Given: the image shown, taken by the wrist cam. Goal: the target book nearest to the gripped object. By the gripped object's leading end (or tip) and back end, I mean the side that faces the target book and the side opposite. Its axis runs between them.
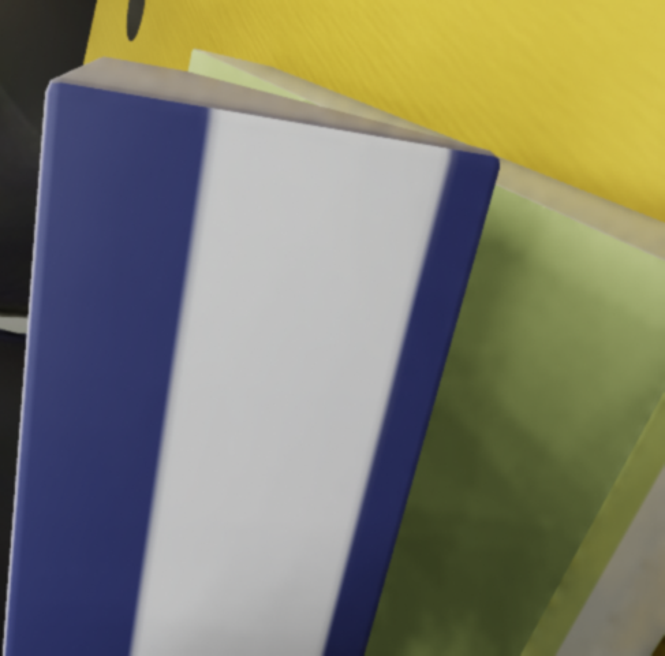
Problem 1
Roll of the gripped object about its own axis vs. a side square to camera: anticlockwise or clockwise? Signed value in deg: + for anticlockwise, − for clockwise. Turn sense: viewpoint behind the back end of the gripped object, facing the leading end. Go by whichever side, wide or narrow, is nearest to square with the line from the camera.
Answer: -24

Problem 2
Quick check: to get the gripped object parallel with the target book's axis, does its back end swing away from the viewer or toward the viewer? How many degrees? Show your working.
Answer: If it were straight, the gripped object would be seen about 68° from end-on
It's seen about 81° from end-on
Its back end leans 81 - 68 = 13° away from the viewer, so its leading end points toward the viewer
Answer: toward, 13°

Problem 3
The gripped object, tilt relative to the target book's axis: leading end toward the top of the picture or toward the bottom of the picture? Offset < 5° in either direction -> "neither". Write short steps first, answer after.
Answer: Leading end at (196, 377)
30 mm back along its center line: (86, 367)
If it were straight, that would be at (89, 373)
The difference has a component of 5.2 px toward the top of the picture
At about 3.78 px/mm, that's 5.2 / 3.78 = 1.4 mm
Its back end leans asin(1.4 / 30) = 3° that way, so its leading end points toward the bottom of the picture
Answer: neither

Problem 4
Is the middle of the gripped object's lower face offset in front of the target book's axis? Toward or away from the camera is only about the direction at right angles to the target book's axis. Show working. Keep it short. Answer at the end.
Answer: Leading end at (196, 377), target book at (257, 335)
Gap along the axis ≈ 34.1 mm
Pushed straight on, it lands at (302, 381)
Its miss has a component of 47.1 px toward the viewer
Scale that way ≈ 1.48 px/mm
Offset = 47.1 / 1.48 = 31.8 mm
Answer: yes

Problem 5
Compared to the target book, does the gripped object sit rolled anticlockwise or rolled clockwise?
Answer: anticlockwise

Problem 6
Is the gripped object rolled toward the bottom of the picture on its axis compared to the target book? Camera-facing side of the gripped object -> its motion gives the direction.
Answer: no
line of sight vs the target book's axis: 64°
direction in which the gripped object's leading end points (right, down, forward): [0.98, 0.10, 0.20]
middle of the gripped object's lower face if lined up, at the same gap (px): (161, 329)
